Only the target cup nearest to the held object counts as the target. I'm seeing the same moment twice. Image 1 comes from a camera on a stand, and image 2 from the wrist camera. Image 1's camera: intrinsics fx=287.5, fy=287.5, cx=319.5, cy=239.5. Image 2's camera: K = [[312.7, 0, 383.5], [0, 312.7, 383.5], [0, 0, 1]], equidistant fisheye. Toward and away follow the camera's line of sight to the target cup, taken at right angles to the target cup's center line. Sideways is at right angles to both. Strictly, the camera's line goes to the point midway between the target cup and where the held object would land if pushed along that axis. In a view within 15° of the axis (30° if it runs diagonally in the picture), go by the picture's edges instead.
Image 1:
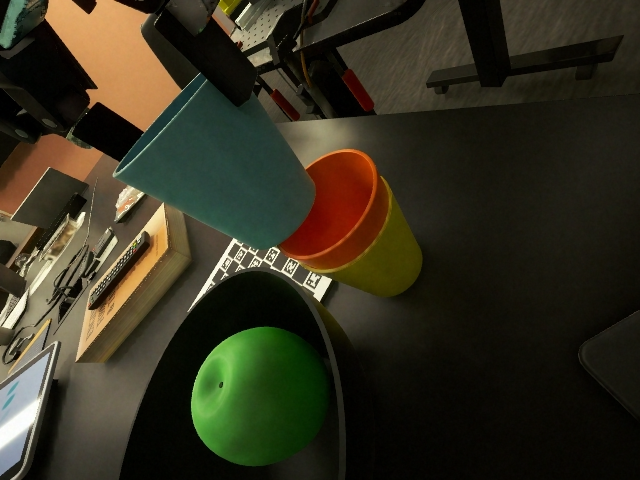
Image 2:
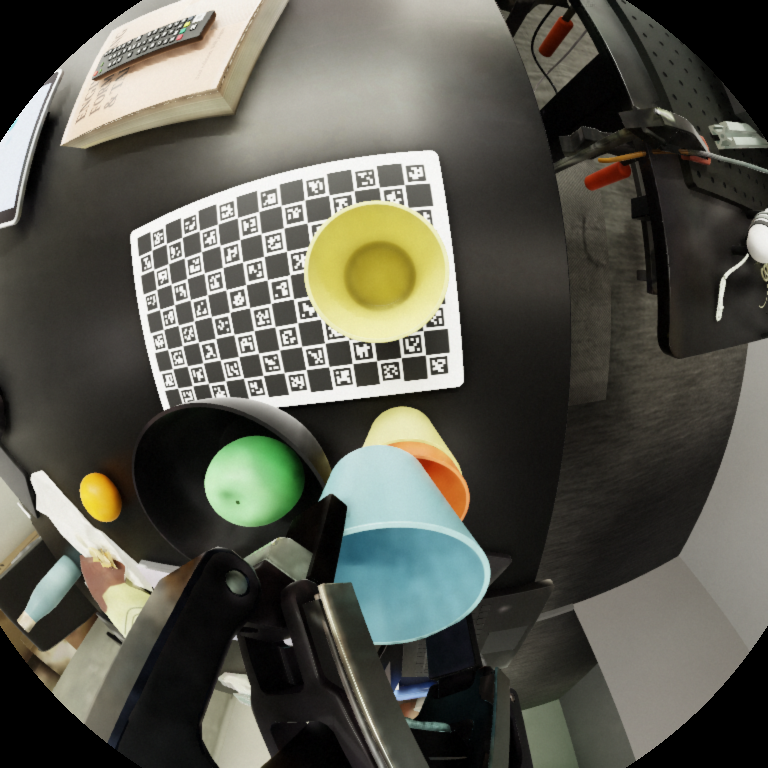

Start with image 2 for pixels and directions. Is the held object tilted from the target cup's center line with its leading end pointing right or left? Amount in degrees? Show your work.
Leading end at (378, 488)
50 mm back along its center line: (383, 546)
If it were straight, that would be at (375, 551)
The difference has a component of 9.2 px right
At about 2.23 px/mm, that's 9.2 / 2.23 = 4.1 mm
Its tail end leans asin(4.1 / 50) = 5° that way, so its leading end points left
So: Left, 5°

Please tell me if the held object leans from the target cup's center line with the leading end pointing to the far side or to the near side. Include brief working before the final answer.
If it were straight, the held object would be seen about 37° from end-on
It's seen about 33° from end-on
Its tail end leans 37 - 33 = 4° to the near side, so its leading end points to the far side
So: Far side

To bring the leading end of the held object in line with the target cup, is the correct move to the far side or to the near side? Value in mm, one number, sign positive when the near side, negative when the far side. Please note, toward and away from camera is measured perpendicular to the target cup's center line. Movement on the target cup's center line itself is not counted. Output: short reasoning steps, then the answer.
Image 2: leading end at (378, 488), target cup at (408, 507)
Image 1: leading end at (281, 212), target cup at (319, 200)
Let g be the gap along the axis, d the offset away from image 2's camera, and s the offset to the right in image 2
s ≈ -18.2 mm
In image 2 it looks -12.6 mm out along the axis: 0.65 g + 0.76 d + 0.05 s = -12.6
In image 1 it looks 13.2 mm out along the axis: 0.8 g - 0.59 d + 0.13 s = 13.2
Solving: g = 5.0 mm, d = -19.6 mm
So: -19.6

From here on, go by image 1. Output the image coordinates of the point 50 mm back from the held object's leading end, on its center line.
(219, 158)

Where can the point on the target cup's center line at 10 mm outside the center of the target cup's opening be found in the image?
(309, 191)

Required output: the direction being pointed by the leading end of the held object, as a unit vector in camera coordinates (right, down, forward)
[0.58, 0.53, 0.62]

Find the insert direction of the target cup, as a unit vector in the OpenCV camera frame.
[0.59, 0.44, 0.67]

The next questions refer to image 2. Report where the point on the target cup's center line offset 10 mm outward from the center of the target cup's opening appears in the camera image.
(409, 517)

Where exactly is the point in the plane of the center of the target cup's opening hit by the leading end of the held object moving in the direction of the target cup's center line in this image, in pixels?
(378, 483)

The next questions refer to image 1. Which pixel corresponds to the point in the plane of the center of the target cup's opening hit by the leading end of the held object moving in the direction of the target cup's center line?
(286, 216)

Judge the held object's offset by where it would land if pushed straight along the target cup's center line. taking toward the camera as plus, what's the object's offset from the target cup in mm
-16.8 mm

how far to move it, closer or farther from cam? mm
closer, 16.8 mm
